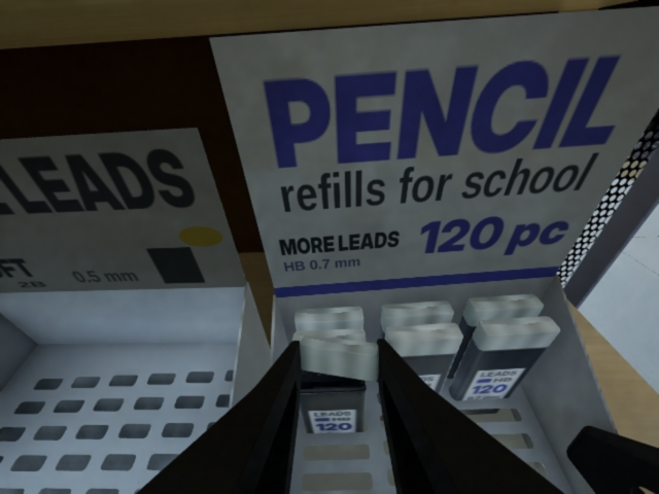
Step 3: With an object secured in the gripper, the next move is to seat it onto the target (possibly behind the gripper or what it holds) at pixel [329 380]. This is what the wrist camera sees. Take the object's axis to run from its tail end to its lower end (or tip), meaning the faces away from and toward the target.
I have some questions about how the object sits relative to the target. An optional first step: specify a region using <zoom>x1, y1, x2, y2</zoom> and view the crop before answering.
<zoom>260, 260, 440, 440</zoom>
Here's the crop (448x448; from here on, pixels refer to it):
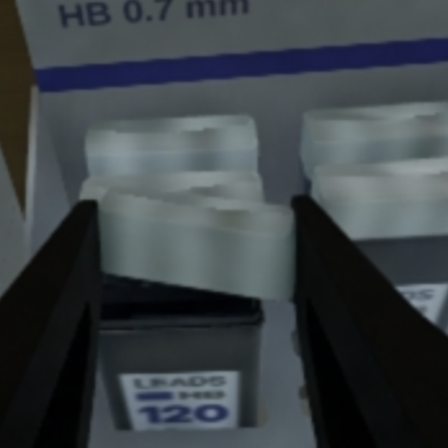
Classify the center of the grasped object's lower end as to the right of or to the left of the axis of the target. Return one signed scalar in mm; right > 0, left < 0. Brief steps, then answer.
Lower end at (196, 271), target at (173, 299)
Gap along the axis ≈ 12.2 mm
Pushed straight on, it lands at (198, 307)
Its miss has a component of 24.2 px right
Scale that way ≈ 5.66 px/mm
Offset = 24.2 / 5.66 = 4.3 mm
Answer: 4.3
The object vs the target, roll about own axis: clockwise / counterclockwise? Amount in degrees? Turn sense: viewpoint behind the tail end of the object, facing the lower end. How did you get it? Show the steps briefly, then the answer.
Across its lower end, its midline runs from (105, 257) to (294, 287)
Matched to the target, that would run from (99, 274) to (293, 268)
So it's rolled about 15° clockwise
Answer: clockwise, 15°
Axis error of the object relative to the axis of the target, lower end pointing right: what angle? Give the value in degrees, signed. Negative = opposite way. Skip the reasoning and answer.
-2
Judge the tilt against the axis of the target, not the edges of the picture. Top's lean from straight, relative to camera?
23° away from the camera.
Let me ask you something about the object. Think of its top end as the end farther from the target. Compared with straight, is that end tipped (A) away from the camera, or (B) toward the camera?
A
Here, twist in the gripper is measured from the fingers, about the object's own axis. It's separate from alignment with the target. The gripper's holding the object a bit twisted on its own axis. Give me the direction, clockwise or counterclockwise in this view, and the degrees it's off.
Clockwise, 15°
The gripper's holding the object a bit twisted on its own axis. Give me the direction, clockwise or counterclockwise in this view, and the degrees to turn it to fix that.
Counterclockwise, 15°
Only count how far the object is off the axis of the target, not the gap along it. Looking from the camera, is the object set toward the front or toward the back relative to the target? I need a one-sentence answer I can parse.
It is set toward the front.
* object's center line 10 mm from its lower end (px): (193, 217)
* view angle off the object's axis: 52°
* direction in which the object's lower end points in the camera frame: [0.04, 0.97, 0.22]
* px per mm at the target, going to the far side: 5.6
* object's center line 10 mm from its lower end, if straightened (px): (194, 237)
